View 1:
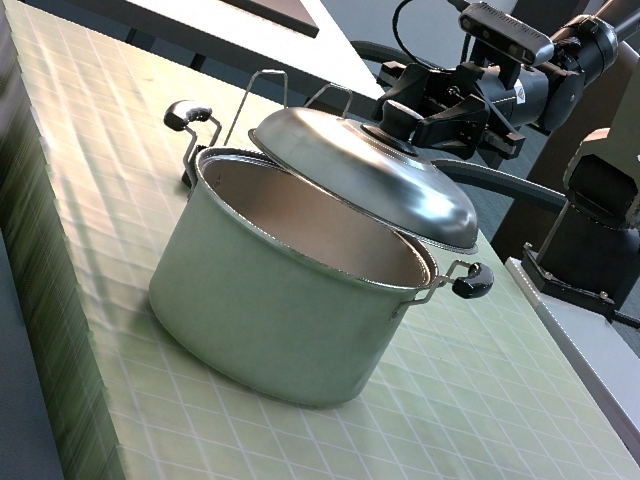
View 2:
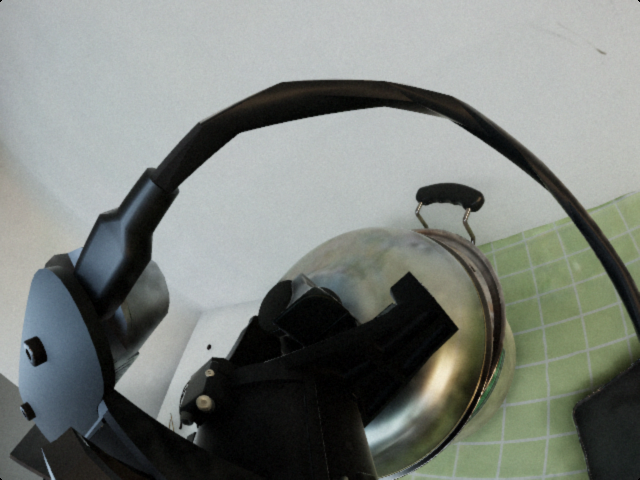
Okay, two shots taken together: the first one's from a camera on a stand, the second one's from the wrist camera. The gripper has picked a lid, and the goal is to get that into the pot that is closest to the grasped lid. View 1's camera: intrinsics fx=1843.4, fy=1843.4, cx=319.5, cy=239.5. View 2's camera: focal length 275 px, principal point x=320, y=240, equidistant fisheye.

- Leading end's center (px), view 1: x=362, y=191
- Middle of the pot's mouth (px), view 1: x=318, y=214
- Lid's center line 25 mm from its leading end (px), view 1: x=376, y=164
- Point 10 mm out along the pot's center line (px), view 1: x=323, y=204
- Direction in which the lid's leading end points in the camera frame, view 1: [-0.45, 0.87, 0.19]
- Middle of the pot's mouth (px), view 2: x=377, y=330
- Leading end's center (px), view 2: x=349, y=345
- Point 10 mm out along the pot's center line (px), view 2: x=371, y=326
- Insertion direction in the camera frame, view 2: [0.69, 0.57, 0.44]
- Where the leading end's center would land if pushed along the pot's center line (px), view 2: x=372, y=358
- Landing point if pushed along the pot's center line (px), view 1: x=345, y=224
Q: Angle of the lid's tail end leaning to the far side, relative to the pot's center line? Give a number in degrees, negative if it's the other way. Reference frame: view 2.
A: -6.8
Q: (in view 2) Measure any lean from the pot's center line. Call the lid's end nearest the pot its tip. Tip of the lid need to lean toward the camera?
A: Yes
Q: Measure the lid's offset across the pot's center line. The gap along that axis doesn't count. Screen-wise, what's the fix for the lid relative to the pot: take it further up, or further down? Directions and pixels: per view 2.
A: Take it further up on the screen.
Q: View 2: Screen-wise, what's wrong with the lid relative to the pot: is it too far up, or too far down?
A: It's too far down on the screen.
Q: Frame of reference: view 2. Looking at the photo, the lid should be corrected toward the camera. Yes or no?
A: No
